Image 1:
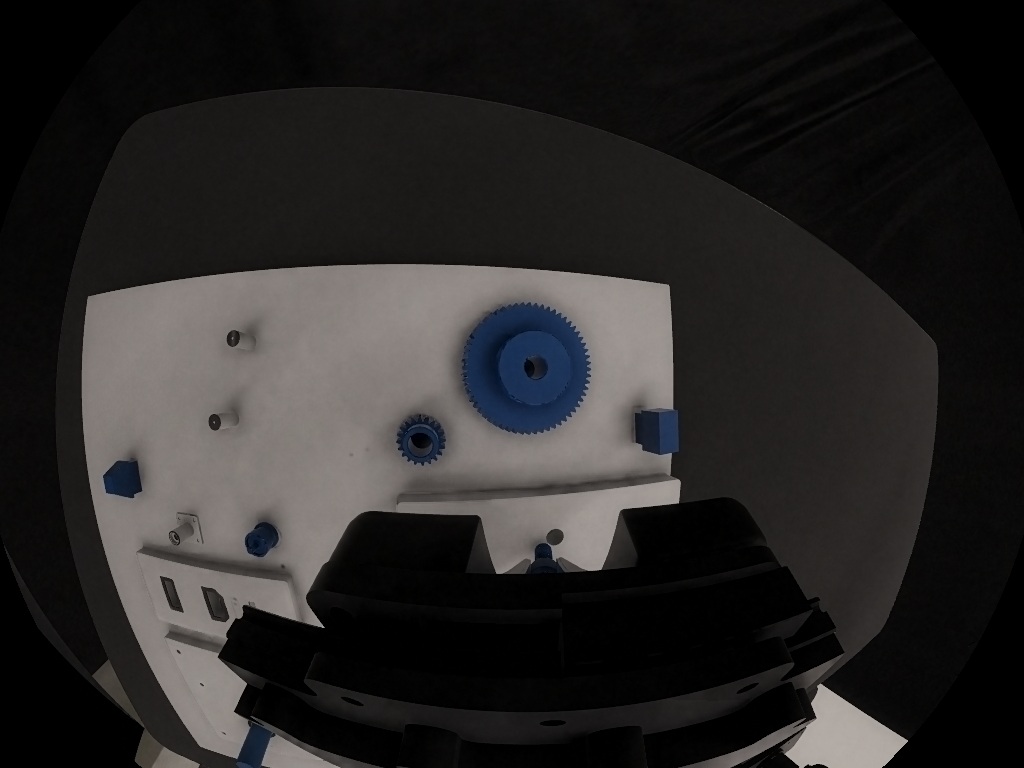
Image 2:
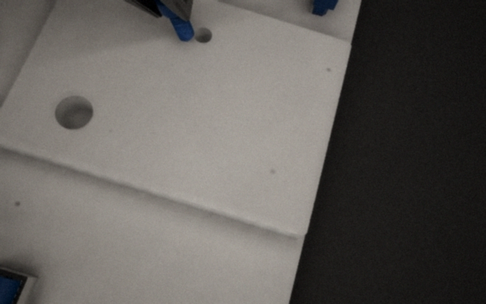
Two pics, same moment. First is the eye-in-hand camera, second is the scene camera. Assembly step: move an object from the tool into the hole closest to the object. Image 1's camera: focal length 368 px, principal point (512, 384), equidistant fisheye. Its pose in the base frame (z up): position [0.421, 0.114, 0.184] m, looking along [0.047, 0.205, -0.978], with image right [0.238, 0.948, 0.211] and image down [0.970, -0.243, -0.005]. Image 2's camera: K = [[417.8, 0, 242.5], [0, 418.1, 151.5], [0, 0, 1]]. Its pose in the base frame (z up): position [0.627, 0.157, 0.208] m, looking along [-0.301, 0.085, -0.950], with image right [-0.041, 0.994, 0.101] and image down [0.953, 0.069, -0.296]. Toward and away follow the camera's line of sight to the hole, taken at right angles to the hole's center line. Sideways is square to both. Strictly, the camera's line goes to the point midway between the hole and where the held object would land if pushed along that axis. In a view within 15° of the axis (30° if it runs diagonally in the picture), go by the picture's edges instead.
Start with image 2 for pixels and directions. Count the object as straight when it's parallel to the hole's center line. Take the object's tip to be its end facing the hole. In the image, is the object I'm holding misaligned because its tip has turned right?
Yes
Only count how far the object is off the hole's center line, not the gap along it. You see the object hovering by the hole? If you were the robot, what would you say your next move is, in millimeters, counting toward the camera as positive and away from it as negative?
-2 mm
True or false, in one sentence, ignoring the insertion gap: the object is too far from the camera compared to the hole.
False, it is not too far from the camera.
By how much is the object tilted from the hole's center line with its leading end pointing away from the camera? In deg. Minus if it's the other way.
-5
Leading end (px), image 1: (543, 550)
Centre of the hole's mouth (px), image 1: (555, 537)
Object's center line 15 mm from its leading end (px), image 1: (543, 564)
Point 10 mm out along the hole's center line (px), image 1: (561, 545)
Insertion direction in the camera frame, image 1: [-0.21, 0.00, 0.98]
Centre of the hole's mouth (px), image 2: (202, 35)
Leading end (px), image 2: (186, 34)
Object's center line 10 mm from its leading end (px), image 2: (180, 21)
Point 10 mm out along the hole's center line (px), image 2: (203, 23)
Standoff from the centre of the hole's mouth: 3 mm
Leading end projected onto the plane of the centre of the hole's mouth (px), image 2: (186, 38)
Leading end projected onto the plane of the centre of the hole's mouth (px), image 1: (541, 547)
